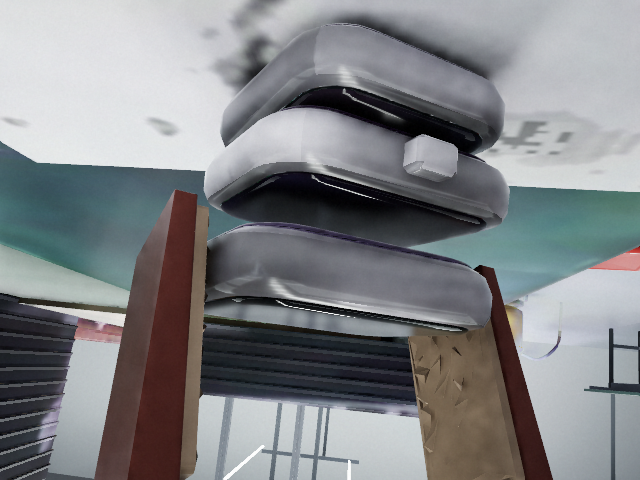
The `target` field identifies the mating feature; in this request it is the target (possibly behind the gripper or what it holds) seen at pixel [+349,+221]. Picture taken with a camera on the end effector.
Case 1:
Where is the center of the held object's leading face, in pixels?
(331, 247)
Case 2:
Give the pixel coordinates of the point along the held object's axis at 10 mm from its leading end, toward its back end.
(326, 301)
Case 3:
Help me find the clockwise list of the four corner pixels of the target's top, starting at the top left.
(207, 214), (286, 169), (507, 229), (388, 253)
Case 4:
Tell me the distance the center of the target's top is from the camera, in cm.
11.2 cm
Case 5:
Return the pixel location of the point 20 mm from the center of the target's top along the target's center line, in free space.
(339, 327)
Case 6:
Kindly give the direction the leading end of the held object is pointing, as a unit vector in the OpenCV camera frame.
[0.10, -0.97, 0.22]
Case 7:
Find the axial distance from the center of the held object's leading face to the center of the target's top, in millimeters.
5.7 mm
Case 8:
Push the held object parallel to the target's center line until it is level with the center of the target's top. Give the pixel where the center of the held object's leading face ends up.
(334, 218)
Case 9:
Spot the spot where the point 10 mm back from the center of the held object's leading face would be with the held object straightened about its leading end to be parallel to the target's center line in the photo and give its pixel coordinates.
(325, 301)
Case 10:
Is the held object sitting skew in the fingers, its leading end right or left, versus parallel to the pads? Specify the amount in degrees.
Left, 1 degree
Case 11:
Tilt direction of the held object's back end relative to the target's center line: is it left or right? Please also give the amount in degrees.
0 degrees
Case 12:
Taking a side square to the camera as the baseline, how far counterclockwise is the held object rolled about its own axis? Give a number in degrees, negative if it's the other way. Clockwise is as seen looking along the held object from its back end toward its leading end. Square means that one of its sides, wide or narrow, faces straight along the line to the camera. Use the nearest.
-28
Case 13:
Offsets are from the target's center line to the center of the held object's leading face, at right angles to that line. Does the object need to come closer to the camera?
No.
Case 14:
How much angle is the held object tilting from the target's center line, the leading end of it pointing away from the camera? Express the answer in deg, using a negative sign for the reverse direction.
0
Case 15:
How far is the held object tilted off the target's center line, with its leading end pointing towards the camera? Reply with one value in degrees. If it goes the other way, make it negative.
0
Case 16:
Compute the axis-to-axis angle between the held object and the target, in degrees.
0 degrees
